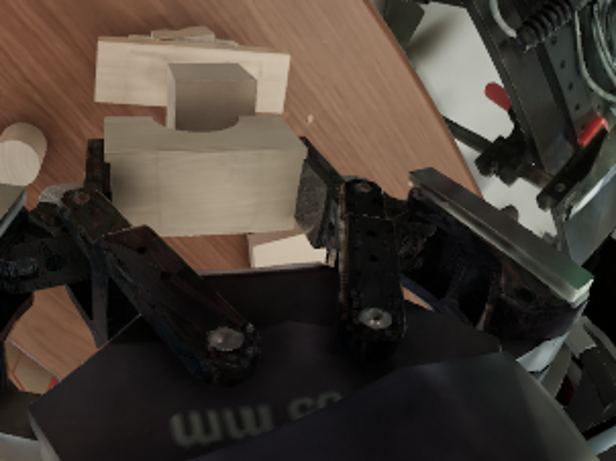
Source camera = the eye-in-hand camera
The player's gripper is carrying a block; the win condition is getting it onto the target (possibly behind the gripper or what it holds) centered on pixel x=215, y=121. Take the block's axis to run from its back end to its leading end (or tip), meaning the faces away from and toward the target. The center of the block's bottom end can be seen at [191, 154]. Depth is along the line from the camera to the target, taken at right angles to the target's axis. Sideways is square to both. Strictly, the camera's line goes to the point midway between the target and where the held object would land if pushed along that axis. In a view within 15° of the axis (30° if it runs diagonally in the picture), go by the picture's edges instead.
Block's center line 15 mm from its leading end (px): [199, 174]
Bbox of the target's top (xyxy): [172, 79, 258, 162]
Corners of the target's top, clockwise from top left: [174, 79], [258, 79], [252, 160], [172, 162]
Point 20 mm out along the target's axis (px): [226, 141]
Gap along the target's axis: 2.5 mm
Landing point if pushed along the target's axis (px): [191, 152]
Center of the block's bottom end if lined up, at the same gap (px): [216, 124]

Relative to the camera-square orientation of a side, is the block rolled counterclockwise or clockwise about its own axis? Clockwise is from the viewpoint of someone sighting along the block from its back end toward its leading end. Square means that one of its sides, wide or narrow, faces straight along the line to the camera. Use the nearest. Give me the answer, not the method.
Clockwise

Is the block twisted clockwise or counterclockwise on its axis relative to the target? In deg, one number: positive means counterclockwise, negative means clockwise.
-0.7

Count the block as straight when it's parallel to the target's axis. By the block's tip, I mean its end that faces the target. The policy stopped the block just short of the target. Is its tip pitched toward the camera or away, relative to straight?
Its tip is pitched toward the camera.

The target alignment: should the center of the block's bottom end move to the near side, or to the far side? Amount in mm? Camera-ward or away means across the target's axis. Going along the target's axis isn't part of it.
6.6 mm to the near side

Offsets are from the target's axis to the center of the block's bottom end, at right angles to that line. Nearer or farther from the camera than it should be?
farther
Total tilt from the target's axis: 3.2°
